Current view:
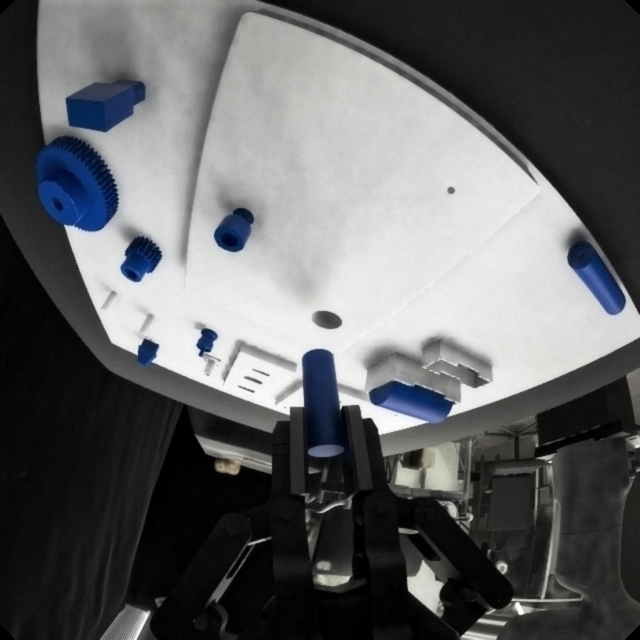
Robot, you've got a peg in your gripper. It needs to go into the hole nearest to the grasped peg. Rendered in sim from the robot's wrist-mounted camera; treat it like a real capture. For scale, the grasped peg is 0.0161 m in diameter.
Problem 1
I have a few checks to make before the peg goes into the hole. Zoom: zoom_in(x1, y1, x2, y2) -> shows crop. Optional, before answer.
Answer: zoom_in(180, 270, 390, 480)
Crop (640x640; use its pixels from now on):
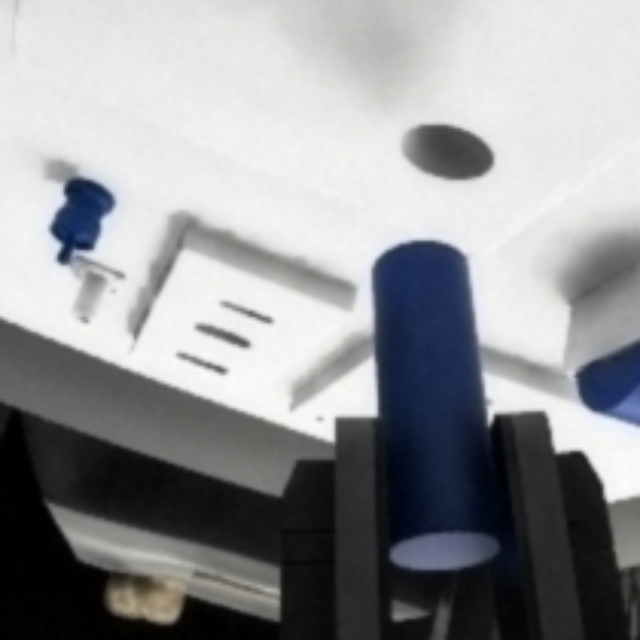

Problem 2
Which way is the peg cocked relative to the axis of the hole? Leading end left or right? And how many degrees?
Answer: 14.0 degrees left

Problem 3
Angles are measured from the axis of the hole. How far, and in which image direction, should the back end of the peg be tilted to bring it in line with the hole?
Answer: 14.0° to the left

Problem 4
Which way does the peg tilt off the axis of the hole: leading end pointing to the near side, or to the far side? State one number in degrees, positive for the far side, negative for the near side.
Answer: +12.9

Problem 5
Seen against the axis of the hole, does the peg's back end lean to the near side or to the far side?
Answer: Near side

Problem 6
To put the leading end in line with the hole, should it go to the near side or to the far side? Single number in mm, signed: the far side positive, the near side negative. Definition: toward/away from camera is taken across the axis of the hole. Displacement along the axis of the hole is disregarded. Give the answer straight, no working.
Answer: -0.2
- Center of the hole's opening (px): (446,153)
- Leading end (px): (420,269)
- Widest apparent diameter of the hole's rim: 95 px
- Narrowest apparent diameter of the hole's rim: 52 px
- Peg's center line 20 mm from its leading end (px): (429,372)
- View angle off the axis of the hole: 56.8 degrees
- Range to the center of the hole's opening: 16.4 cm
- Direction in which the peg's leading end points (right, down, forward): [-0.07, -0.71, 0.70]
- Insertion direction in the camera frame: [0.20, -0.81, 0.54]

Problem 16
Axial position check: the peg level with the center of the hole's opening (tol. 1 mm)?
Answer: No
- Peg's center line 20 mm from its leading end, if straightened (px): (394,381)
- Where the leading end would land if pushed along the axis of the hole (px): (446,154)
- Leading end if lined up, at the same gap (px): (420,268)
